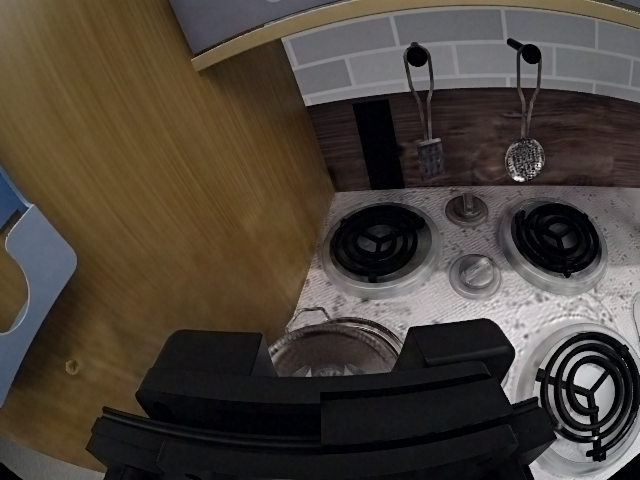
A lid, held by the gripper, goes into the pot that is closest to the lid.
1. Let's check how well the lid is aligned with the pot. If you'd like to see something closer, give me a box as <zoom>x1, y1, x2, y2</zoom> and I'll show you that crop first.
<zoom>250, 230, 500, 480</zoom>
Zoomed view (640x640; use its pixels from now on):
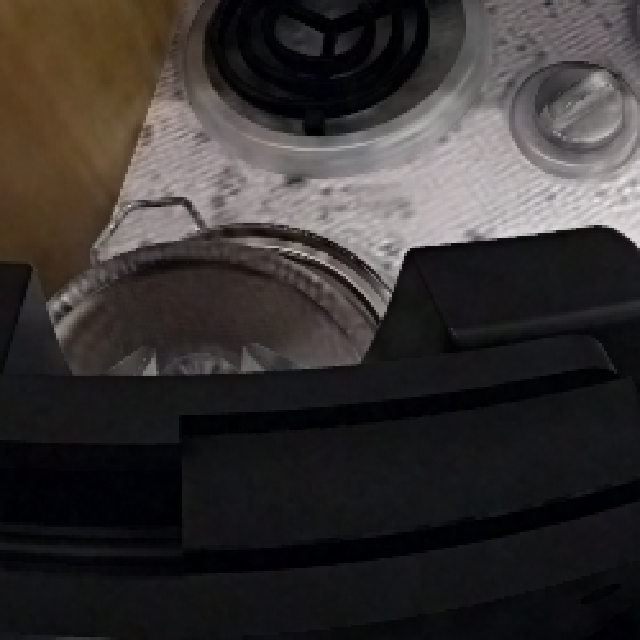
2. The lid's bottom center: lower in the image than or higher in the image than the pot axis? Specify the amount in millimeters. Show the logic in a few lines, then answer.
Bottom at (199, 414), pot at (226, 386)
Gap along the axis ≈ 21.0 mm
Pushed straight in, it lands at (220, 434)
Its miss has a component of 47.5 px down in the image
Scale that way ≈ 3.56 px/mm
Offset = 47.5 / 3.56 = 13.3 mm
So: Lower, 13.3 mm
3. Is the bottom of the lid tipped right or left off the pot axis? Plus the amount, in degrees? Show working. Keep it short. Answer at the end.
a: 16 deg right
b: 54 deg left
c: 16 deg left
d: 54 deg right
Bottom at (199, 414)
10 mm back along its center line: (199, 403)
If it were straight, that would be at (186, 403)
The difference has a component of 12.5 px right
At about 4.4 px/mm, that's 12.5 / 4.4 = 2.8 mm
Its top leans asin(2.8 / 10) = 16° that way, so its bottom points left
So: c
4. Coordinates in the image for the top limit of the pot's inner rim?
(220, 229)
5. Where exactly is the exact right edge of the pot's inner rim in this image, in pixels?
(412, 359)
